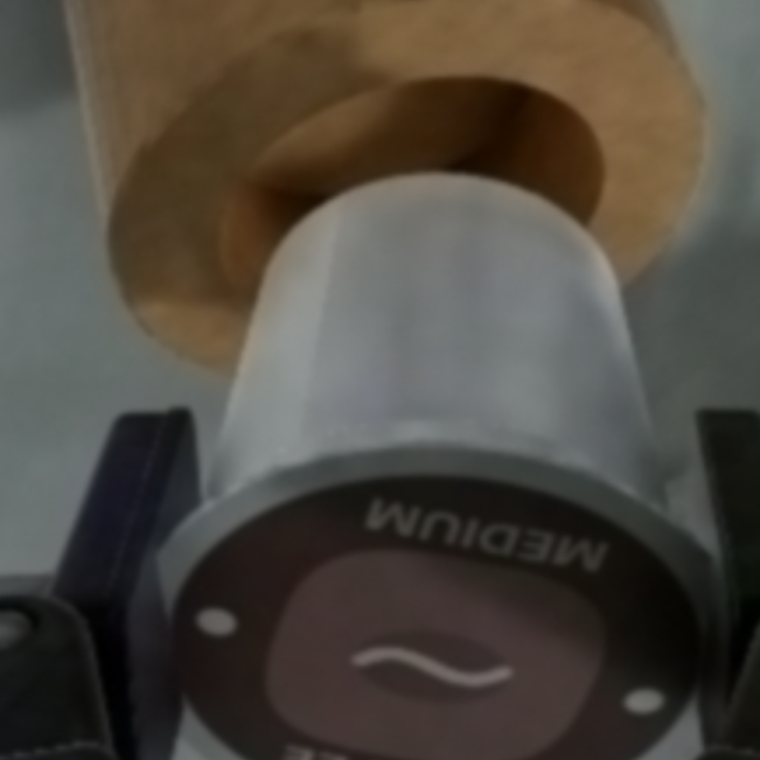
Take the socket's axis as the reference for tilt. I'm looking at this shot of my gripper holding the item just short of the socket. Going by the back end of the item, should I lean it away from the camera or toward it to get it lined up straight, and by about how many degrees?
Away from the camera, 15°
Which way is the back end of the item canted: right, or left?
It's canted left.
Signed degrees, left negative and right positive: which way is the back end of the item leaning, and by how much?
-11°
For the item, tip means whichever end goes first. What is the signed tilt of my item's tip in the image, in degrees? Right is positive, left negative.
11°
